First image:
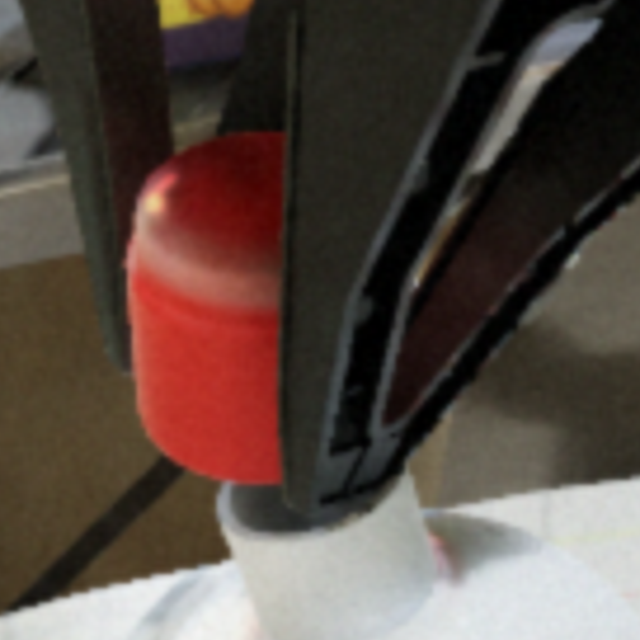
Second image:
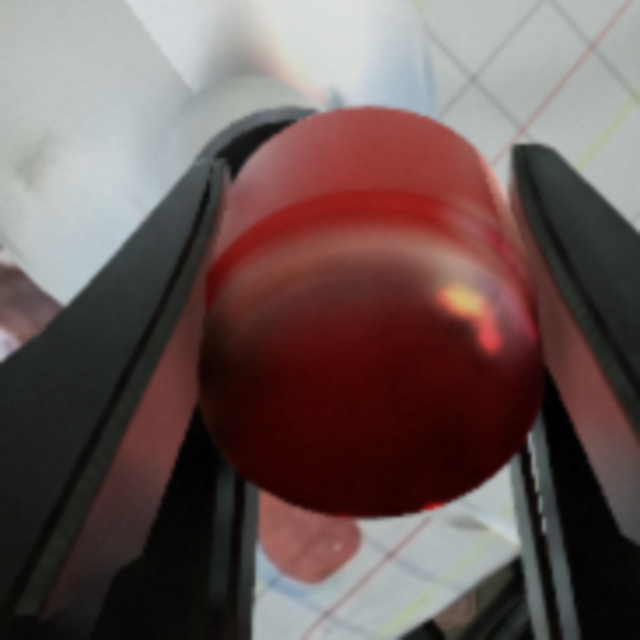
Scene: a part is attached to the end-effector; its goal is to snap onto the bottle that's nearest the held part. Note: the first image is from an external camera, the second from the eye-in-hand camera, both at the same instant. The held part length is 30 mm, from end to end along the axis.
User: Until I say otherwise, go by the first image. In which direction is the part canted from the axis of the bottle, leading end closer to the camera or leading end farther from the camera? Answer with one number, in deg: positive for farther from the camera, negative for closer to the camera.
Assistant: 15
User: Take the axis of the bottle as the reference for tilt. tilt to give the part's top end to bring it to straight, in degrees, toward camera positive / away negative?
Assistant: -15°
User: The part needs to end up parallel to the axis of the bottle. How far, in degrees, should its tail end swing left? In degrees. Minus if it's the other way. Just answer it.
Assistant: 13
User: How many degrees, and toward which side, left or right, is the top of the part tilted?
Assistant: 13 degrees, right
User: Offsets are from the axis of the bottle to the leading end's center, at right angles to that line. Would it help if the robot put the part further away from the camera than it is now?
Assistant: No
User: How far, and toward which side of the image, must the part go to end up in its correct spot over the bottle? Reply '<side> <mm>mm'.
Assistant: right 2.3mm
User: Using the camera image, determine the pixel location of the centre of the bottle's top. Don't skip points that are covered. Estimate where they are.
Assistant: (308, 482)
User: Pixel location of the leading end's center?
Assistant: (260, 404)
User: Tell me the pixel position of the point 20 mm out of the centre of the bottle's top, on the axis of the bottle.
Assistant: (258, 336)
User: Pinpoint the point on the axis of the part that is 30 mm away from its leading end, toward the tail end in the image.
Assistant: (257, 191)
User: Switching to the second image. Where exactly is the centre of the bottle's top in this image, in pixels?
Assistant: (284, 208)
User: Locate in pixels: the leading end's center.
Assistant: (367, 233)
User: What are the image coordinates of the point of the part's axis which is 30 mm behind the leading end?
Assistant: (372, 408)
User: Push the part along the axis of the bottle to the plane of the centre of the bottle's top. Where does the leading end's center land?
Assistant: (338, 206)
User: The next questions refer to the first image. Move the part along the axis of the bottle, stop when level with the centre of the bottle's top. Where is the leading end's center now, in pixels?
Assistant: (281, 465)
